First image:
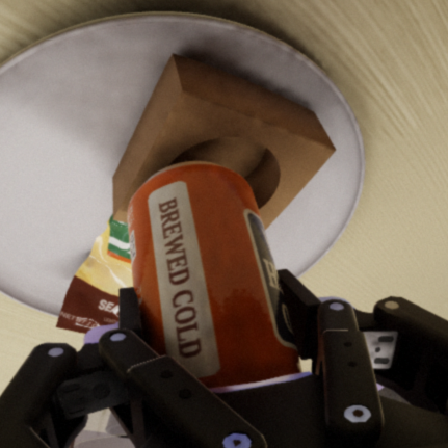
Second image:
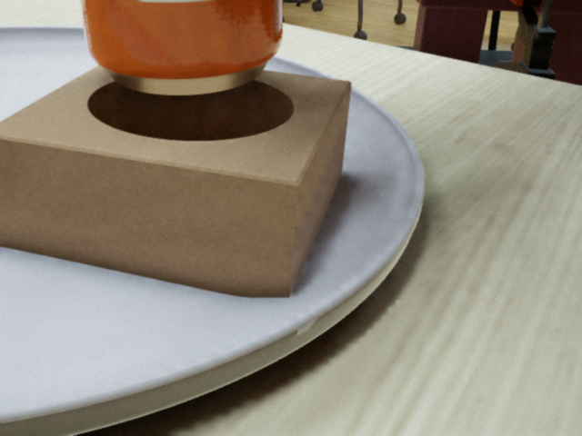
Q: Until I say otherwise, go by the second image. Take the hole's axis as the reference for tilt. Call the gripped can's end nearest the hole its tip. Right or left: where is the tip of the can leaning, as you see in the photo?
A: right
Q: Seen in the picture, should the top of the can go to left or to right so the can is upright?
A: right
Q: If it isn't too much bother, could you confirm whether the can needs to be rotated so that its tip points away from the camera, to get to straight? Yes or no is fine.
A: No
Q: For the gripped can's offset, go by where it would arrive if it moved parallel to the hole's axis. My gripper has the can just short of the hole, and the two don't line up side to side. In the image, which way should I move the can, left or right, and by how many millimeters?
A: Right, 1.4 mm
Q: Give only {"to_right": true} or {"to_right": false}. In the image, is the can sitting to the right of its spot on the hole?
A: {"to_right": false}
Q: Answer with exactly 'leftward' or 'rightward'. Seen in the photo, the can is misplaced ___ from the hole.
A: leftward
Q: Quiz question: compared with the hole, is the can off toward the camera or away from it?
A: Away from it
